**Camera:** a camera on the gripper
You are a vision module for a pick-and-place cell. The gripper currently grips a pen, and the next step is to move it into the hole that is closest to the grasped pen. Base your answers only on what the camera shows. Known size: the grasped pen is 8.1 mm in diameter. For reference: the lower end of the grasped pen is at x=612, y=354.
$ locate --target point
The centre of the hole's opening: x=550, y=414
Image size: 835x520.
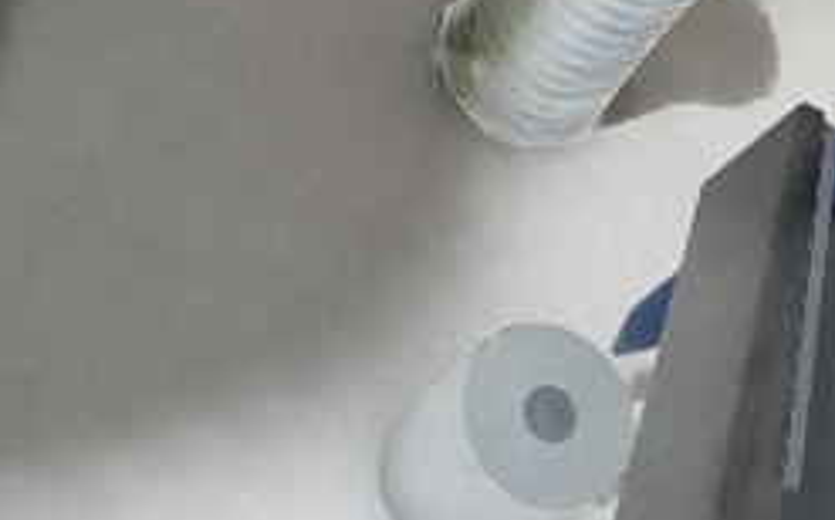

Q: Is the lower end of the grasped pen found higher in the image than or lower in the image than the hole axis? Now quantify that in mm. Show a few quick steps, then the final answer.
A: Leading end at x=612, y=354, hole at x=550, y=414
Gap along the axis ≈ 28.7 mm
Pushed straight in, it lands at x=542, y=399
Its miss has a component of 12.7 px toward the top of the picture
Scale that way ≈ 5.06 px/mm
Offset = 12.7 / 5.06 = 2.5 mm
So: 2.5 mm higher
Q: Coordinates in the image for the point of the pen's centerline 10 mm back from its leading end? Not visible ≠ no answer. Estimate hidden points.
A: x=640, y=331
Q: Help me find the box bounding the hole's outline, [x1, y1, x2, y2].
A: [523, 385, 576, 443]
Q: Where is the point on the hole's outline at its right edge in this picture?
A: x=576, y=418
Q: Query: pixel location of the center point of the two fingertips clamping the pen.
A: x=810, y=181
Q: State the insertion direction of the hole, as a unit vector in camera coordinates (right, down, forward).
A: [-0.48, 0.43, 0.77]
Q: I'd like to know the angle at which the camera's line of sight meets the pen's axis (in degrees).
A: 37
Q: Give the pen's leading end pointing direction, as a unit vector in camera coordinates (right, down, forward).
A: [-0.48, 0.49, 0.73]
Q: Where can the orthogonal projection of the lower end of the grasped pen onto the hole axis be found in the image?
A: x=621, y=369
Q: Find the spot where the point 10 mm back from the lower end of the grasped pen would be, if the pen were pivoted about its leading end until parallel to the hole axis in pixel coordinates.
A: x=640, y=335
